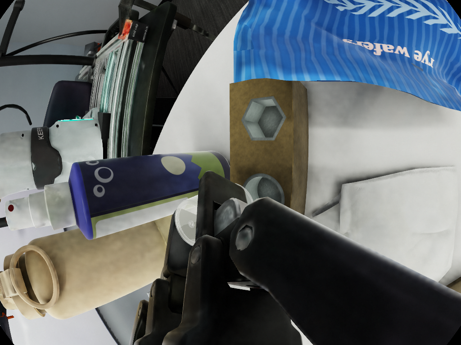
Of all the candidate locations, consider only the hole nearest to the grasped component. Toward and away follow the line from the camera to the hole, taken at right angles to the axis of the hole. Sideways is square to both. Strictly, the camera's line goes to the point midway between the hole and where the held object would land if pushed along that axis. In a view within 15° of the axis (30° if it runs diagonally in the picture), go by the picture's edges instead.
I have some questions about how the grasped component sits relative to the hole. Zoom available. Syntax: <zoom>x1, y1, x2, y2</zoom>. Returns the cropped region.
<zoom>140, 130, 320, 310</zoom>
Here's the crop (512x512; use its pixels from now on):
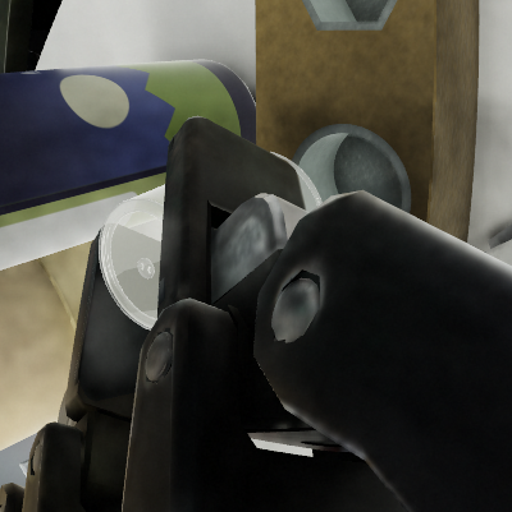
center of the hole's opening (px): (346, 192)
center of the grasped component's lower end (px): (262, 219)
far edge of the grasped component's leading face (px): (212, 242)
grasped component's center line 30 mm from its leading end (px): (158, 263)
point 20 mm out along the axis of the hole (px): (301, 214)
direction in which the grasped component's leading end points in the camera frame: [0.53, -0.07, 0.85]
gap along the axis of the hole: 29.9 mm
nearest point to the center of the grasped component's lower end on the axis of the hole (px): (273, 228)
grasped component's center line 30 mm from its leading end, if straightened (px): (147, 268)
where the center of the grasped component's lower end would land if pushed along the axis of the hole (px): (336, 186)
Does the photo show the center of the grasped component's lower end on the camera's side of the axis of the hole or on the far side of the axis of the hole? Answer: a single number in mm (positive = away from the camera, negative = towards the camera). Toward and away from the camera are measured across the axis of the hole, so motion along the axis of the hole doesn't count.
+1.7
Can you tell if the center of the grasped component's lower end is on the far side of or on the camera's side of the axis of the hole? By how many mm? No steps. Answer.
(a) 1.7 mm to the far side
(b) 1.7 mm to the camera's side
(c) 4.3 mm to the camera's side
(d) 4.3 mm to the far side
a
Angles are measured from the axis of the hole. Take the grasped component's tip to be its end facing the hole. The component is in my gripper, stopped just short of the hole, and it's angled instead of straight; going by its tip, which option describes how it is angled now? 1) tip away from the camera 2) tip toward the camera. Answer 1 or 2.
1
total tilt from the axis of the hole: 6 degrees
